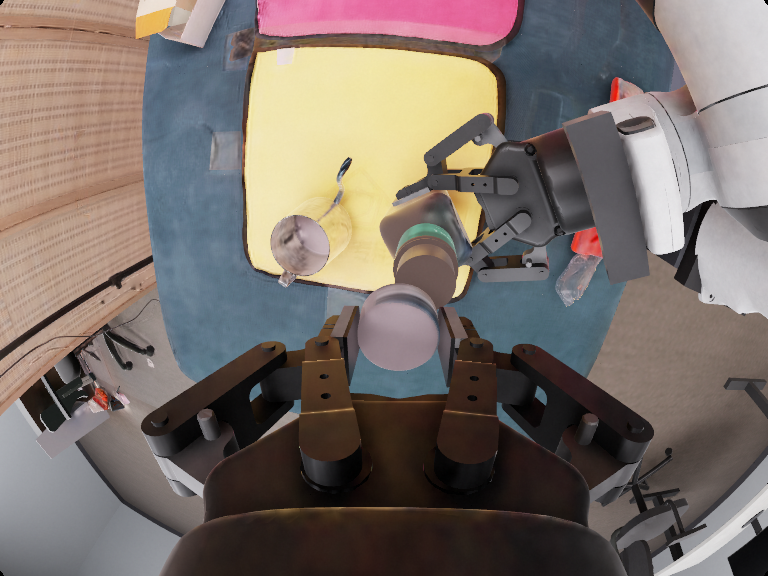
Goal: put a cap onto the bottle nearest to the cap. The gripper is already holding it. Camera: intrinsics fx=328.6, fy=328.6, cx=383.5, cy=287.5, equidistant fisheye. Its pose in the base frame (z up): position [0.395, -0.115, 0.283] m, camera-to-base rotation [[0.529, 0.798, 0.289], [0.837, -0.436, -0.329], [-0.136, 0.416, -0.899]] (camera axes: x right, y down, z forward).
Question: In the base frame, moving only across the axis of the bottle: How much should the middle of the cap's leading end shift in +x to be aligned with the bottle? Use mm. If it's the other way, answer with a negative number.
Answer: -7.0

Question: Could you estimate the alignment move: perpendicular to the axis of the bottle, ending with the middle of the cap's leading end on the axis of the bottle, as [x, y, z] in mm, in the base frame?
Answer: [-7.0, 19.2, 0.0]

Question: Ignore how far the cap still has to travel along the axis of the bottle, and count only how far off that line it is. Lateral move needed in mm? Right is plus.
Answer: 11.2 mm

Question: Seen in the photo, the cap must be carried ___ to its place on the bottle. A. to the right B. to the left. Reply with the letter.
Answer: A

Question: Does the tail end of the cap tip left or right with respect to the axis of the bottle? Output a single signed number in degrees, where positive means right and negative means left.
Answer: +5

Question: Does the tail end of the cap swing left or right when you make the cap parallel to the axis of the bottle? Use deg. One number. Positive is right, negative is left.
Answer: -5

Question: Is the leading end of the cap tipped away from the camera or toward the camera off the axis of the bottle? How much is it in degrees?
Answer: 2 deg away

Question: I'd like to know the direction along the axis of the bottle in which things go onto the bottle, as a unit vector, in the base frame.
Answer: [0.00, 0.00, -1.00]

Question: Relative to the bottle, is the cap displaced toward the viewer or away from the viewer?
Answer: Away from the viewer

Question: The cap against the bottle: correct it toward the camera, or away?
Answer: toward the camera

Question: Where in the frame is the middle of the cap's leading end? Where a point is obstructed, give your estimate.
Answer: (398, 318)

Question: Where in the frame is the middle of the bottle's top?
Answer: (425, 284)

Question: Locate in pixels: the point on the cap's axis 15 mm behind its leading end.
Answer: (398, 333)

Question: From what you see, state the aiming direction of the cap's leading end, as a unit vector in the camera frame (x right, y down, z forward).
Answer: [0.05, -0.40, 0.91]

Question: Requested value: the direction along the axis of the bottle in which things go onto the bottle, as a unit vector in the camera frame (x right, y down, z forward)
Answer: [0.14, -0.42, 0.90]

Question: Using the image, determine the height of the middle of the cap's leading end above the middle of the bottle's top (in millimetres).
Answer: 7.8

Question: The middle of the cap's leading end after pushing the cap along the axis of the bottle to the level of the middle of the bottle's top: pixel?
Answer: (400, 310)

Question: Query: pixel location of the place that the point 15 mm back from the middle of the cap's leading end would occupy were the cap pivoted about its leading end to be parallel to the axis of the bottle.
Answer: (395, 333)

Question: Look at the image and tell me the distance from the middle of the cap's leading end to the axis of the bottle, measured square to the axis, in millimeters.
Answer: 20.5
